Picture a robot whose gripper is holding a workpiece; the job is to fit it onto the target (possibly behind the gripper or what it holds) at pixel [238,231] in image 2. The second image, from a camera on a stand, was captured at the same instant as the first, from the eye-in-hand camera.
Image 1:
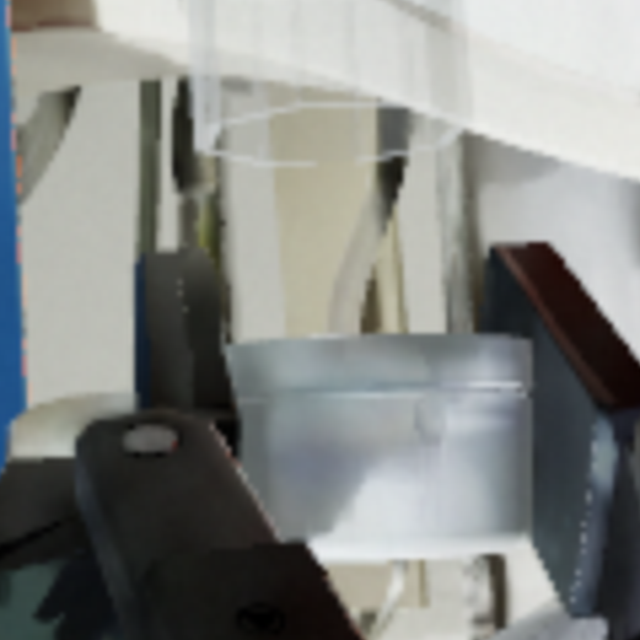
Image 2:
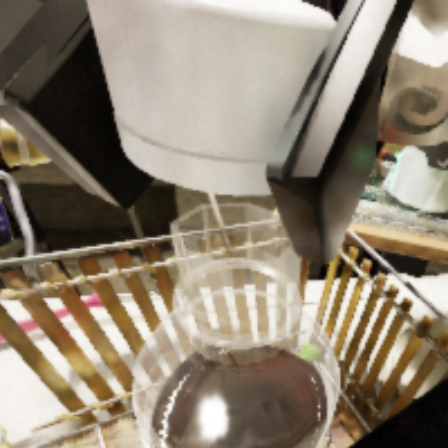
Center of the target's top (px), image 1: (331, 136)
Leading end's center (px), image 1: (368, 347)
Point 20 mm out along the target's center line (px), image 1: (344, 351)
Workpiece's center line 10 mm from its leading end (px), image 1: (370, 452)
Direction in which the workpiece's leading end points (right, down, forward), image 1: [-0.01, -0.99, 0.17]
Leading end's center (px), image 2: (233, 150)
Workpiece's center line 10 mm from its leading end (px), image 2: (227, 77)
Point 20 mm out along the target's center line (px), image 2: (233, 130)
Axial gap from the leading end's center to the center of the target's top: 19.1 mm
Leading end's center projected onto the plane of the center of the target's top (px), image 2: (238, 249)
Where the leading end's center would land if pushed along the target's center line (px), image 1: (356, 149)
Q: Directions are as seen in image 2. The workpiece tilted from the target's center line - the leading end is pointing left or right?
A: Right
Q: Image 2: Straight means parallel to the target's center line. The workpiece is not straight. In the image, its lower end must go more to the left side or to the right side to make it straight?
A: left
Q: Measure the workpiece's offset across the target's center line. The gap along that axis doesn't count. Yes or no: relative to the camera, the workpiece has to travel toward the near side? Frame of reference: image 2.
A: No
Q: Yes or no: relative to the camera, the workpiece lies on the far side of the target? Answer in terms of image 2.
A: No
